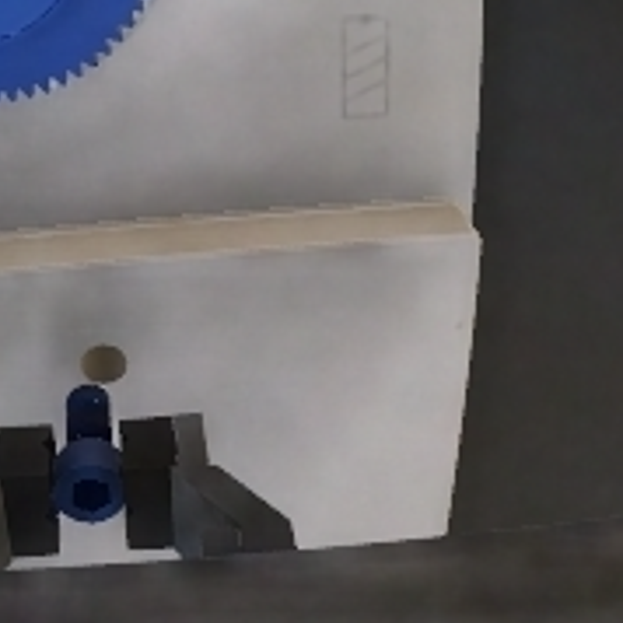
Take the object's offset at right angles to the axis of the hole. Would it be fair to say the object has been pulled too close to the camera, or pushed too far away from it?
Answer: pushed
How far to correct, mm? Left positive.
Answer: -3.2 mm
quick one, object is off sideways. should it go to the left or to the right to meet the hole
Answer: to the right
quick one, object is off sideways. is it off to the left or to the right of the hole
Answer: to the left
